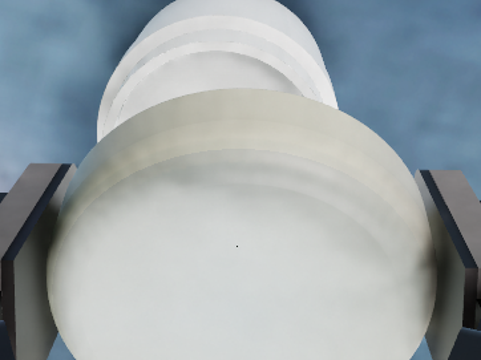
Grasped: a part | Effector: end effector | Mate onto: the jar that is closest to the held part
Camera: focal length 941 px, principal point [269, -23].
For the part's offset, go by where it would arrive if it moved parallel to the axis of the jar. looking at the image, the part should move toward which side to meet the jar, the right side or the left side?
the left side
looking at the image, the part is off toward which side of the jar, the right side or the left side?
the right side
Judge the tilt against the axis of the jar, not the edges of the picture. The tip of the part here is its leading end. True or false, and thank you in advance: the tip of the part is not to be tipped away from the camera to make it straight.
False
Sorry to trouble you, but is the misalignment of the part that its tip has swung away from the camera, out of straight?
No
